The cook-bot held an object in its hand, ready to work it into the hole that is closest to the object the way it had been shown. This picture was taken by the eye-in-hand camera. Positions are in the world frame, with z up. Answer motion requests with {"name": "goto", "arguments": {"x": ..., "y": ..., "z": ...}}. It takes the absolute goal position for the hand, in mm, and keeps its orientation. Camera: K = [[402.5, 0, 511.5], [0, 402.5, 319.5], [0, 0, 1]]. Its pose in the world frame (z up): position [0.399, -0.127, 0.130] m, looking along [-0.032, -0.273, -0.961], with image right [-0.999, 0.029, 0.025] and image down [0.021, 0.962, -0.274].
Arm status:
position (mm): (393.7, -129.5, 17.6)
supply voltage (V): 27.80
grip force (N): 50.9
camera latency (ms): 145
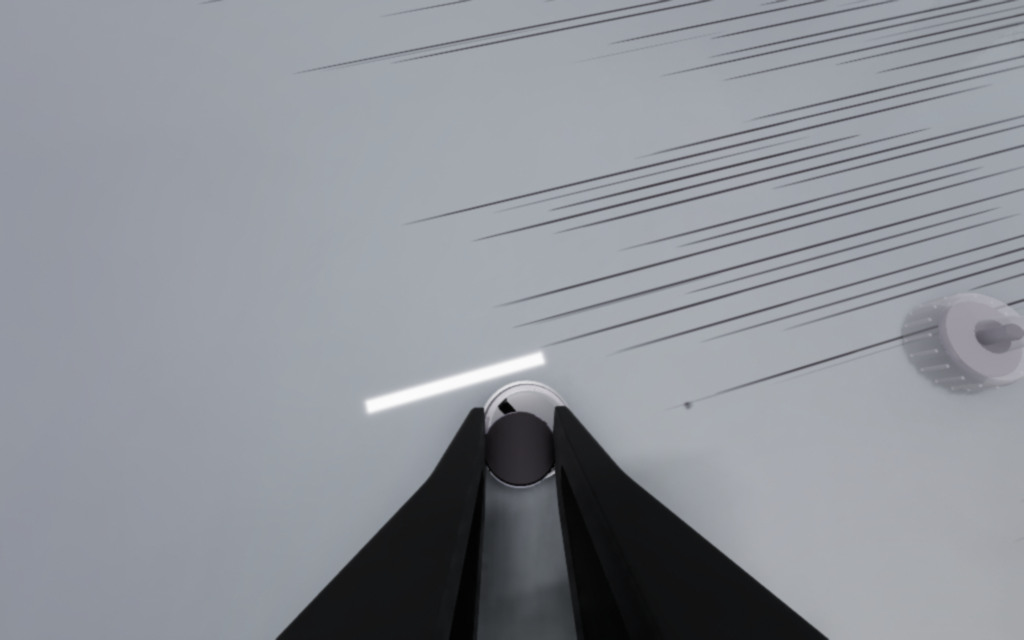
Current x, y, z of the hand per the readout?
(393.7, -129.5, 17.6)
